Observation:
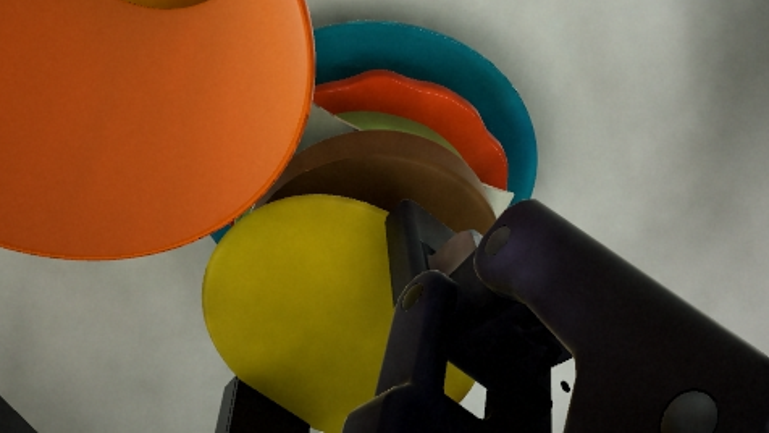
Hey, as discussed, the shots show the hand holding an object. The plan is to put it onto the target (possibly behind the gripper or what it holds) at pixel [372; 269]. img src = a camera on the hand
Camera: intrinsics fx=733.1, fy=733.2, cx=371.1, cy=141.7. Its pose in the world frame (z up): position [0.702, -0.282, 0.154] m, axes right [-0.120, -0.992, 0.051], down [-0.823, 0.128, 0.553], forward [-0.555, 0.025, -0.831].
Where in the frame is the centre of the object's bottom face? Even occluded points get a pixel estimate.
[342, 319]
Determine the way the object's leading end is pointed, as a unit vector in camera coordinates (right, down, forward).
[-0.05, -0.31, 0.95]
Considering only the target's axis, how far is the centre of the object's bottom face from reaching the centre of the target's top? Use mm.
16.4 mm
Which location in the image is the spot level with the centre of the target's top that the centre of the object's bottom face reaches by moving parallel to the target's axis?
[341, 270]
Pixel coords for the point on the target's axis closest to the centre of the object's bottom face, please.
[375, 318]
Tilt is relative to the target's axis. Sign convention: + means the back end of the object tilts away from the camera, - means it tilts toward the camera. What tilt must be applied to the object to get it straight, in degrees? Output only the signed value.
+15.6
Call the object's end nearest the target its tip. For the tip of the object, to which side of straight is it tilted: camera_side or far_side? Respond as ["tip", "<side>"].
["tip", "far_side"]
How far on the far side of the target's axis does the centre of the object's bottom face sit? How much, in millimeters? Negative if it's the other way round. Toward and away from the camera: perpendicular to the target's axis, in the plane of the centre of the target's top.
-0.3
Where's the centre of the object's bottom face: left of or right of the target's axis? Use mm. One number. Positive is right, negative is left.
-7.7
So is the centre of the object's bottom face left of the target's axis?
yes
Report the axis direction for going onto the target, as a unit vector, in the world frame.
[0.00, 0.00, -1.00]
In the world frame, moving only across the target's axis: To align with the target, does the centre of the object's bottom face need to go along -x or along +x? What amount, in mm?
1.0 mm -x
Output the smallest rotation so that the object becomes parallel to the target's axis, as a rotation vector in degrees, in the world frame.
[-2, -15, 0]
